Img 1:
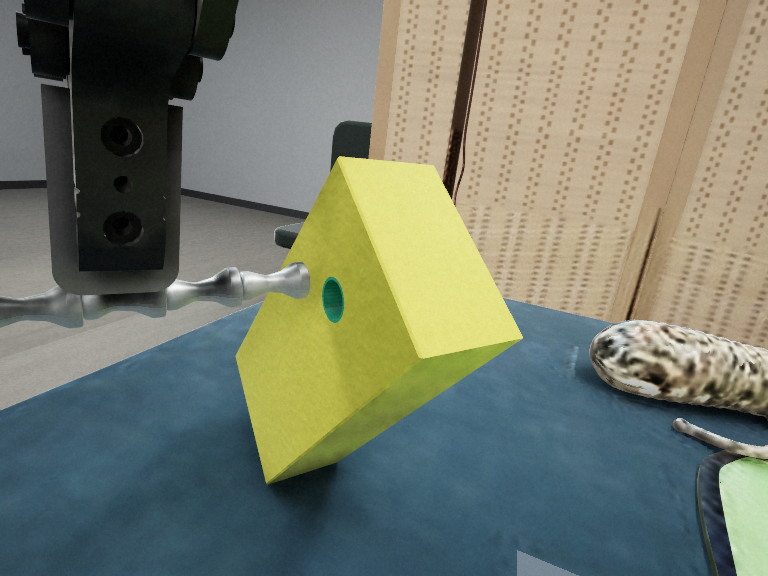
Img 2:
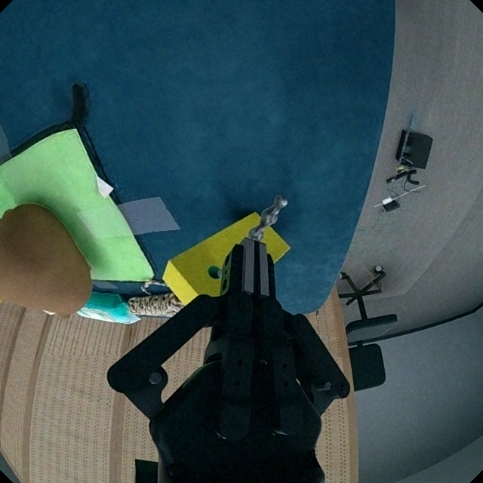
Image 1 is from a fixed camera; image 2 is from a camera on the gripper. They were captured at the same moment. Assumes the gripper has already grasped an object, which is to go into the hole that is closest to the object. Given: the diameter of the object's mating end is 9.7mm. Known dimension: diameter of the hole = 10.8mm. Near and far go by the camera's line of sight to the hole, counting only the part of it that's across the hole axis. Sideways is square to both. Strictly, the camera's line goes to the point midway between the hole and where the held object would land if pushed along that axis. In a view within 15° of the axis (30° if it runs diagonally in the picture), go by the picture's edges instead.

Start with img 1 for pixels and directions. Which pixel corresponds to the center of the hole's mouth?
(332, 299)
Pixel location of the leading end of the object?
(303, 280)
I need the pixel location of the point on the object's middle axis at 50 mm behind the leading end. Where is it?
(79, 301)
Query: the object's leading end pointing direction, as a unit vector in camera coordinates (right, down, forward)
[0.83, -0.10, 0.55]
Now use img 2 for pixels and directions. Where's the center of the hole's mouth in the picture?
(215, 272)
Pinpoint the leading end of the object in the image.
(223, 275)
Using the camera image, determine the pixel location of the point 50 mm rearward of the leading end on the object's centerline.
(253, 236)
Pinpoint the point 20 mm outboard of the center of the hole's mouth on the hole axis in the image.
(224, 260)
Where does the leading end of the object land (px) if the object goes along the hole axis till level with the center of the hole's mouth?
(219, 278)
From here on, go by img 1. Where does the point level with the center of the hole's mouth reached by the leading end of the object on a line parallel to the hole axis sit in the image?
(326, 278)
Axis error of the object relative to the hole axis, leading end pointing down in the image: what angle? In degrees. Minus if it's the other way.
-1
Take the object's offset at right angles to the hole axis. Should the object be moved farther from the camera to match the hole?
No
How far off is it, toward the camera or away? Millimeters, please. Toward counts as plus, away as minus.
-2.7 mm
